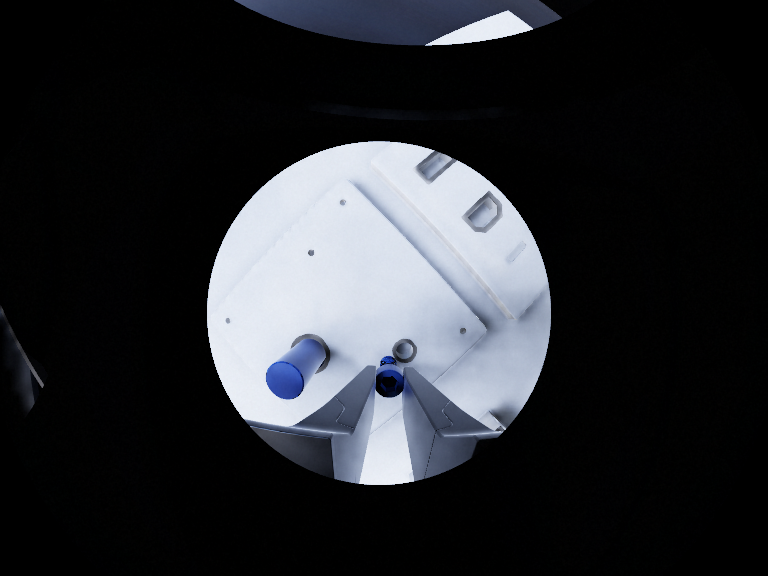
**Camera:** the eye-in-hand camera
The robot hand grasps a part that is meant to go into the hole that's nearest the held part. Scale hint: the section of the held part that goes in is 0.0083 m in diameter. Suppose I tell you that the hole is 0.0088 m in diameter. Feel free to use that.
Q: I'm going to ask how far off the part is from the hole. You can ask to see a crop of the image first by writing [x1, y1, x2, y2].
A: [340, 310, 440, 410]
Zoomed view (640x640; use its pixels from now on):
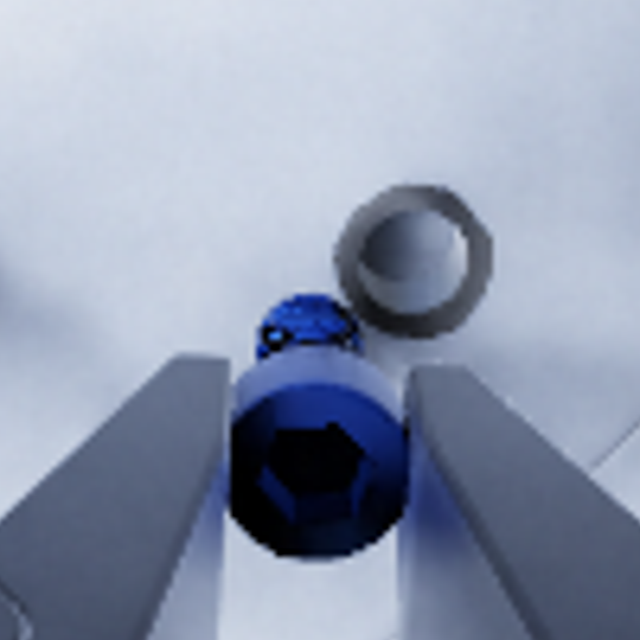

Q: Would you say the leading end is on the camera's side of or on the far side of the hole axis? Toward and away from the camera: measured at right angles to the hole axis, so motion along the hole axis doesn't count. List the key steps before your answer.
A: Leading end at (309, 340), hole at (414, 262)
Gap along the axis ≈ 1.1 mm
Pushed straight in, it lands at (308, 336)
Its miss has a component of 49.9 px away from the camera
Scale that way ≈ 11.91 px/mm
Offset = 49.9 / 11.91 = 4.2 mm
Answer: Far side
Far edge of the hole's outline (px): (424, 314)
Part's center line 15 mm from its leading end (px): (312, 404)
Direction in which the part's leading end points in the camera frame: [0.00, -0.04, 1.00]
